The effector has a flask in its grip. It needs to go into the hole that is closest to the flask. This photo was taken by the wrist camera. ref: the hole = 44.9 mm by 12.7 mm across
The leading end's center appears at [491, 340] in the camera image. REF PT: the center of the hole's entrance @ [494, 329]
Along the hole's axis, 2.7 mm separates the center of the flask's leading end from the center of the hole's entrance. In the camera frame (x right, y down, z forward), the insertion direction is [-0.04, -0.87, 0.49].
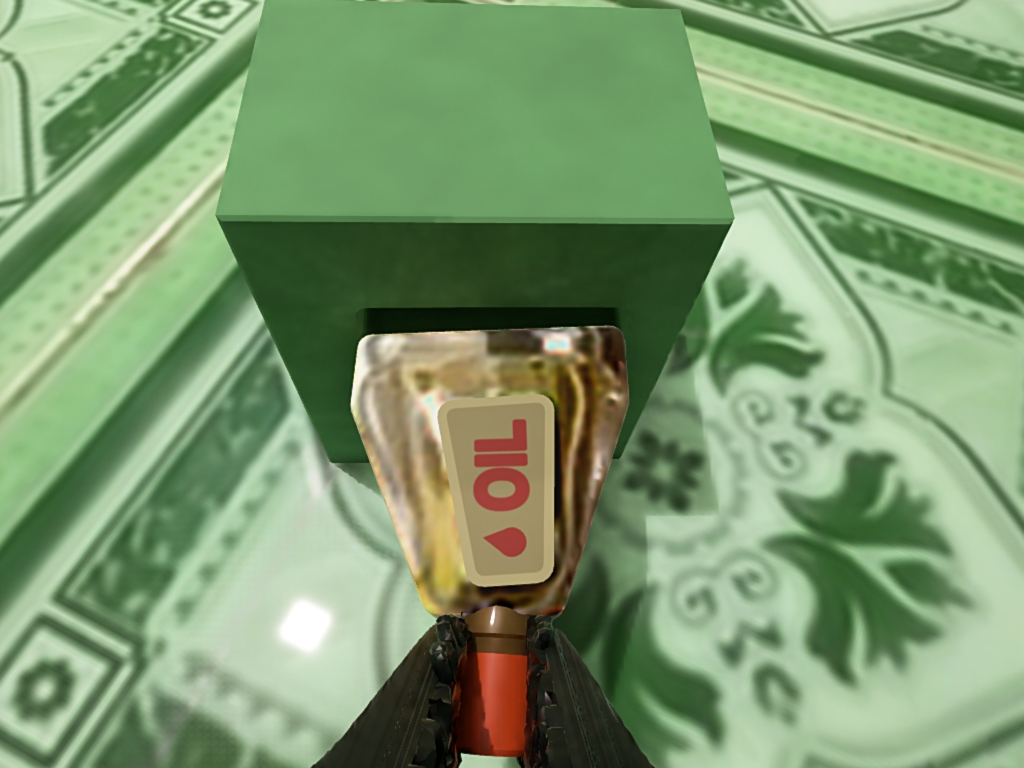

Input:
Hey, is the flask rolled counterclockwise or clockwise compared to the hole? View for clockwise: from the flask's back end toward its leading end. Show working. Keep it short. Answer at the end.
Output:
Across its leading end, its midline runs from [363, 345] to [619, 336]
Matched to the hole, that would run from [362, 342] to [617, 339]
So it's rolled about 3° counterclockwise
=> counterclockwise

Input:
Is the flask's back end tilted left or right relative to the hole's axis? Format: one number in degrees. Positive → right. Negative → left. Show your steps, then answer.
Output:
Leading end at [491, 340]
50 mm back along its center line: [501, 669]
If it were straight, that would be at [500, 666]
The difference has a component of 0.7 px right
At about 7.57 px/mm, that's 0.7 / 7.57 = 0.1 mm
Its back end leans asin(0.1 / 50) = 0° that way
=> 0

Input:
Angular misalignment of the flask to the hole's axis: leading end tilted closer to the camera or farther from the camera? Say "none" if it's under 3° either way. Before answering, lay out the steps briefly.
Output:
If it were straight, the flask would be seen about 57° from end-on
It's seen about 63° from end-on
Its back end leans 63 - 57 = 6° farther from the camera, so its leading end points closer to the camera
=> closer

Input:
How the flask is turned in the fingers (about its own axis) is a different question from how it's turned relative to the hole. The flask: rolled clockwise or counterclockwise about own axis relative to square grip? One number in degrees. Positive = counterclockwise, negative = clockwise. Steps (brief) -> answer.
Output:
Across its leading end, its midline runs from [363, 345] to [619, 336]
Square in the fingers, that would run from [362, 343] to [618, 338]
So it's rolled about 2° counterclockwise
=> 2
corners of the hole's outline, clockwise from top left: [352, 307], [634, 307], [619, 348], [363, 350]
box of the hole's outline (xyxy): [352, 307, 634, 350]
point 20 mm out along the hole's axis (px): [497, 438]
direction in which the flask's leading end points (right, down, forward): [-0.04, -0.91, 0.40]
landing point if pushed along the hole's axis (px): [491, 327]
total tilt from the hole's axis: 5°
